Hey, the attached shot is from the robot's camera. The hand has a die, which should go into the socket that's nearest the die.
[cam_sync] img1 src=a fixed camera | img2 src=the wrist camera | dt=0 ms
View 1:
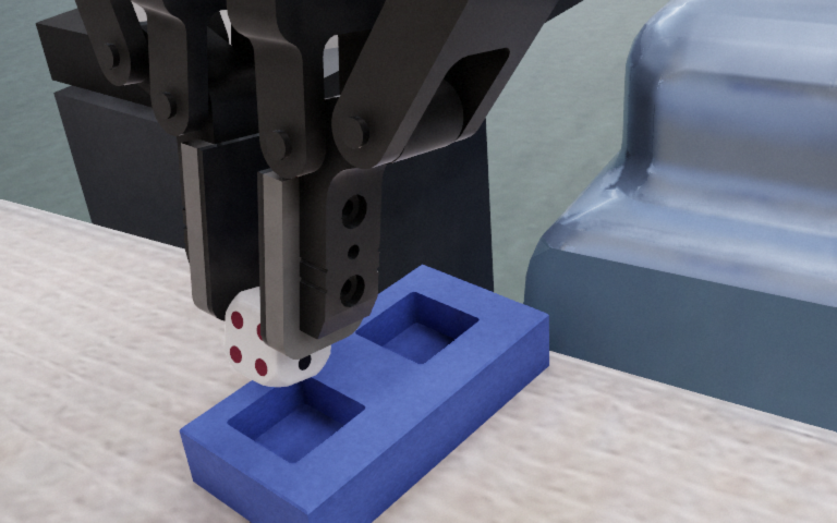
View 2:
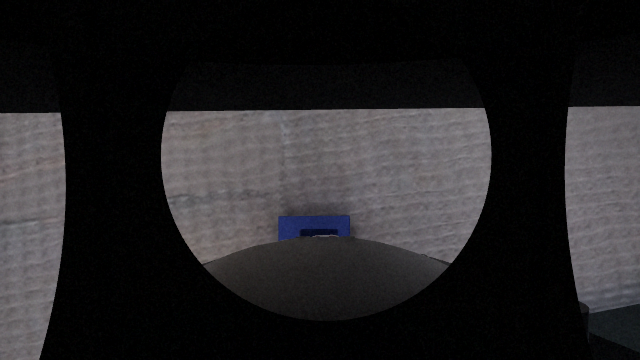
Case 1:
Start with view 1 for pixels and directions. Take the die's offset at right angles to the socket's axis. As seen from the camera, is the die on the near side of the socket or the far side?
far
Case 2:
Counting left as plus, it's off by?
2 mm
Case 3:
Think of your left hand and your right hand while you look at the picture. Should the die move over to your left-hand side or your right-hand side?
It should move over to the right-hand side.
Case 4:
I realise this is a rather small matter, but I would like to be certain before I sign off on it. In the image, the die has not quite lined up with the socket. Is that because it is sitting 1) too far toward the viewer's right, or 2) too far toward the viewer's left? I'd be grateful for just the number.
2
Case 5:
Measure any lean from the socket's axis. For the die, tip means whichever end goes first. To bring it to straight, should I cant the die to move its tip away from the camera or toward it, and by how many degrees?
Tip away from the camera, 10°
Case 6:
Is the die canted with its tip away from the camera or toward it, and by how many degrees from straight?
Tip toward the camera, 10°
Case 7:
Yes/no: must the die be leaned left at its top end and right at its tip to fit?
yes
